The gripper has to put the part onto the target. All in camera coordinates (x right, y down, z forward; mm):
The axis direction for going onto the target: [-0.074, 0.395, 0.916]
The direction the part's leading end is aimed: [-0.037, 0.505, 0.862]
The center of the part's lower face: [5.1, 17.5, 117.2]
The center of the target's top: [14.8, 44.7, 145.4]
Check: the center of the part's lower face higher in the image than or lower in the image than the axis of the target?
higher
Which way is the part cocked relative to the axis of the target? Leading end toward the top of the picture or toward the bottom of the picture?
down
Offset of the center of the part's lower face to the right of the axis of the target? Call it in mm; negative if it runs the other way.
-12
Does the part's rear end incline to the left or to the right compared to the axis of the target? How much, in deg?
left, 2.1 degrees
